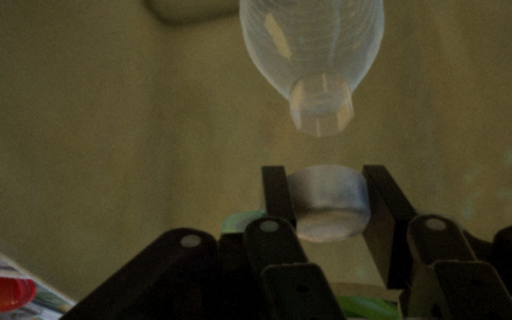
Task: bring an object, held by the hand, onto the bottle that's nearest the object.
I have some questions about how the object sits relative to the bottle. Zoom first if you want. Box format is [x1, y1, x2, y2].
[190, 0, 450, 260]
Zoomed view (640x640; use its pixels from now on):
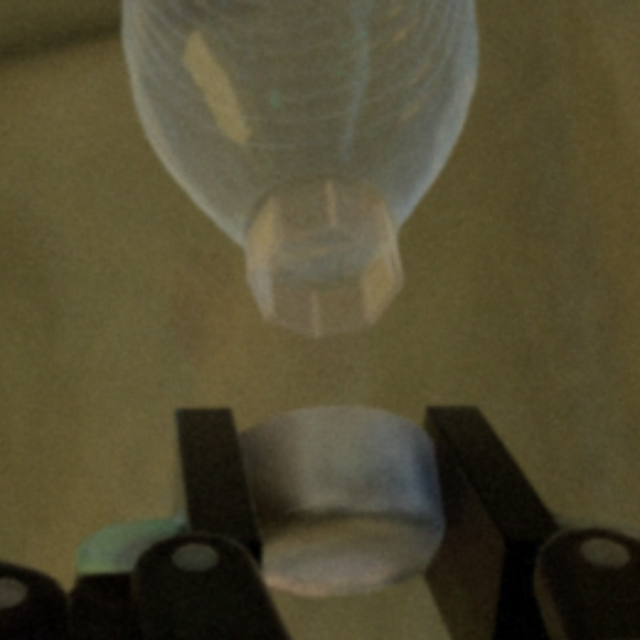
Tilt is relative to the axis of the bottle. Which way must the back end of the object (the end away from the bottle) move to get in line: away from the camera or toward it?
Toward it
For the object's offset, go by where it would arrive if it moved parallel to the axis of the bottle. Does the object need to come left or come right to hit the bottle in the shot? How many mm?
Right, 2.2 mm
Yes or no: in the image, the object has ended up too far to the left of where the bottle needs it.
Yes
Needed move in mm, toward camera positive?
-2.3 mm
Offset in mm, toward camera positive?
2.3 mm
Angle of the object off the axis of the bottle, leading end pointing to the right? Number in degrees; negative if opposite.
-0.1
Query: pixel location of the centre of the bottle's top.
(325, 283)
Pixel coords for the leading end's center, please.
(325, 456)
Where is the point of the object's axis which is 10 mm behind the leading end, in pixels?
(332, 527)
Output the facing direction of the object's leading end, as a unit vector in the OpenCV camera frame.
[-0.02, -0.86, 0.51]
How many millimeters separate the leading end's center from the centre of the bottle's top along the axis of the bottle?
35.3 mm
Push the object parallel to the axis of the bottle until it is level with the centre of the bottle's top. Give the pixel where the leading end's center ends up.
(308, 273)
